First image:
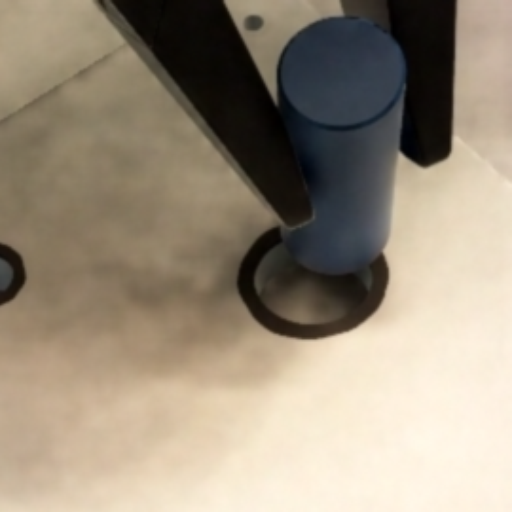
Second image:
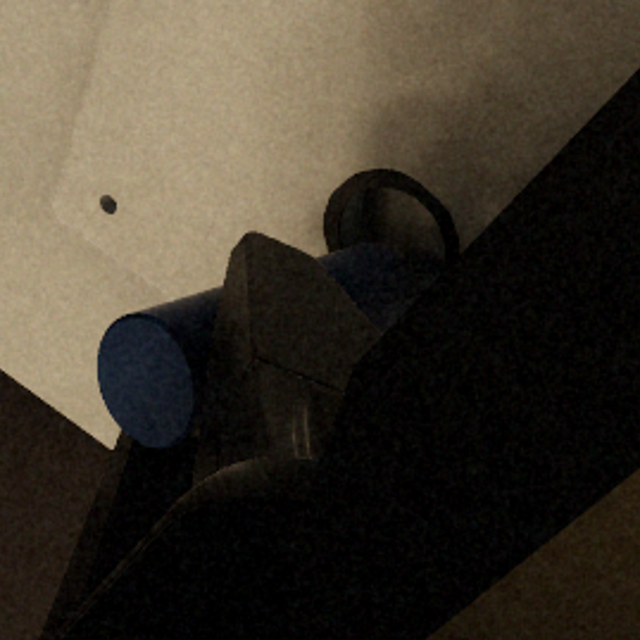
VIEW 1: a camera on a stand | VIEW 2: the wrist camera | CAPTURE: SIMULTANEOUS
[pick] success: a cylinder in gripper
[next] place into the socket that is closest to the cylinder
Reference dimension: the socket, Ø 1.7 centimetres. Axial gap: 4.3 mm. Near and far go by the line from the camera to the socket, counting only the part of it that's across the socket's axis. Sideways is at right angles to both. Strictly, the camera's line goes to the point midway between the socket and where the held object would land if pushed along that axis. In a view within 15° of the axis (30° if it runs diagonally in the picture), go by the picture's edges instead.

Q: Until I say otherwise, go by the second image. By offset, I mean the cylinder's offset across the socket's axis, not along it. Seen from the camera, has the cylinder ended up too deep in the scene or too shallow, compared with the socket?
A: Too deep

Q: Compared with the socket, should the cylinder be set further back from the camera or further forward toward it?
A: Further forward

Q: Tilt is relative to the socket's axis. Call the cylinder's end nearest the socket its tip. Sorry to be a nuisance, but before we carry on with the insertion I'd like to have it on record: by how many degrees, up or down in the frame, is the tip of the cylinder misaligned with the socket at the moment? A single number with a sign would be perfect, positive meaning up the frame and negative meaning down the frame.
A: -14°
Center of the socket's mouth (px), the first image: [313, 276]
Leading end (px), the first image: [335, 225]
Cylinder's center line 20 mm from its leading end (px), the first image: [337, 168]
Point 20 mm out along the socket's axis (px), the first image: [310, 191]
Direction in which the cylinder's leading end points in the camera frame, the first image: [0.17, 0.30, 0.94]
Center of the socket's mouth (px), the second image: [390, 242]
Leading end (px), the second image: [376, 297]
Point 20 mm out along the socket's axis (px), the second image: [325, 301]
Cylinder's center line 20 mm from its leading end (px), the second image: [294, 327]
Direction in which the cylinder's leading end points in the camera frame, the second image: [0.59, -0.17, 0.79]
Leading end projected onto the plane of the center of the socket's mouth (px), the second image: [389, 284]
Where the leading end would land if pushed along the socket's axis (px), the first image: [335, 243]
